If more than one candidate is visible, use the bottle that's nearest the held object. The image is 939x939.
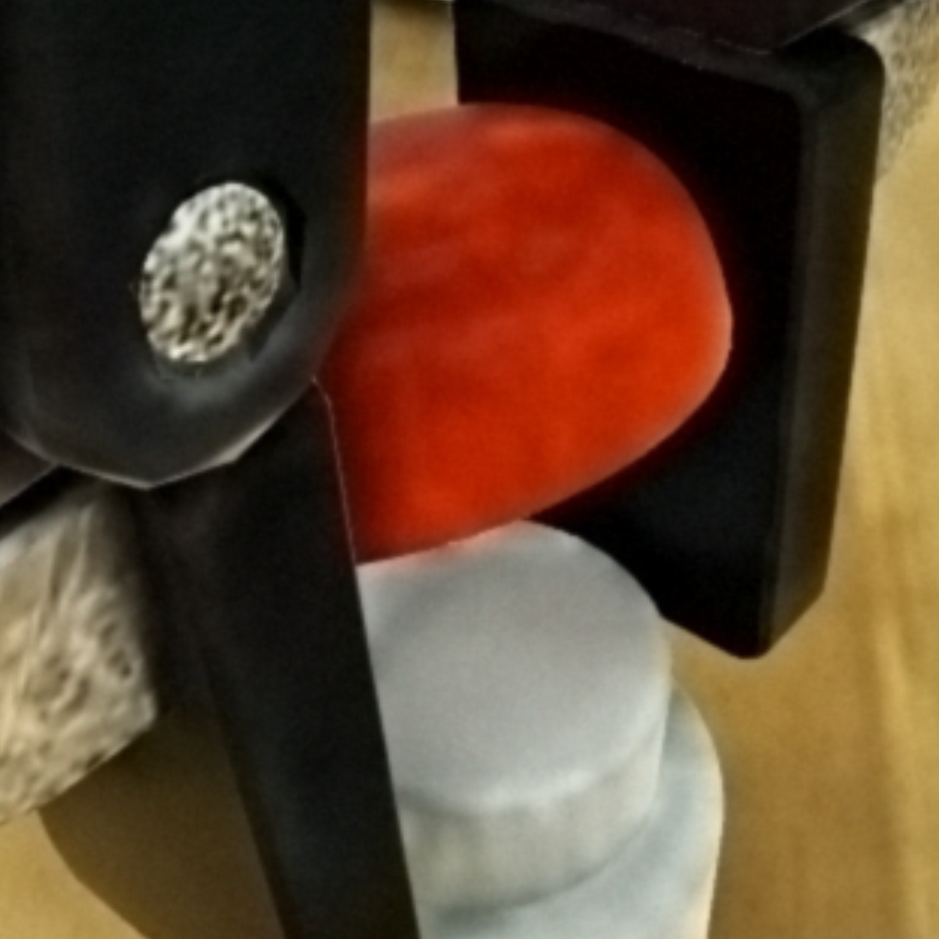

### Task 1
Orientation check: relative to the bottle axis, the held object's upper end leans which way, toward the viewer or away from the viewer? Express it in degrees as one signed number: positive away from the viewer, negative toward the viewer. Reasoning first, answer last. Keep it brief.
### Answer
If it were straight, the held object would be seen about 52° from end-on
It's seen about 66° from end-on
Its upper end leans 66 - 52 = 14° away from the viewer, so its lower end points toward the viewer
So: 14
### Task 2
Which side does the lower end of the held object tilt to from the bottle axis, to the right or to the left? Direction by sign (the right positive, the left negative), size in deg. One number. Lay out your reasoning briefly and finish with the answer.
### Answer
Lower end at [419, 396]
10 mm back along its center line: [360, 200]
If it were straight, that would be at [419, 214]
The difference has a component of 61.2 px to the left
At about 23.09 px/mm, that's 61.2 / 23.09 = 2.7 mm
Its upper end leans asin(2.7 / 10) = 16° that way, so its lower end points to the right
So: 16
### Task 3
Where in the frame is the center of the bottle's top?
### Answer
[475, 644]
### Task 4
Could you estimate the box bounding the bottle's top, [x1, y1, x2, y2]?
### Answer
[273, 507, 674, 806]
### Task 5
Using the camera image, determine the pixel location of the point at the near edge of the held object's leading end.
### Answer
[390, 568]
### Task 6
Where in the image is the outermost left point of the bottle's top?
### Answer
[272, 645]
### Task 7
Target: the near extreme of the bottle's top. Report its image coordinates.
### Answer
[478, 808]
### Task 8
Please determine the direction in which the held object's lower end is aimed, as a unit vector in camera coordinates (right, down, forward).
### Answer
[0.20, 0.77, 0.61]
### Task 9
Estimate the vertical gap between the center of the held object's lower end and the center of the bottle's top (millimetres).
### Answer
17.2 mm
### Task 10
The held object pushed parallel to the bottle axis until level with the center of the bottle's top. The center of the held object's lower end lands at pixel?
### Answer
[423, 644]
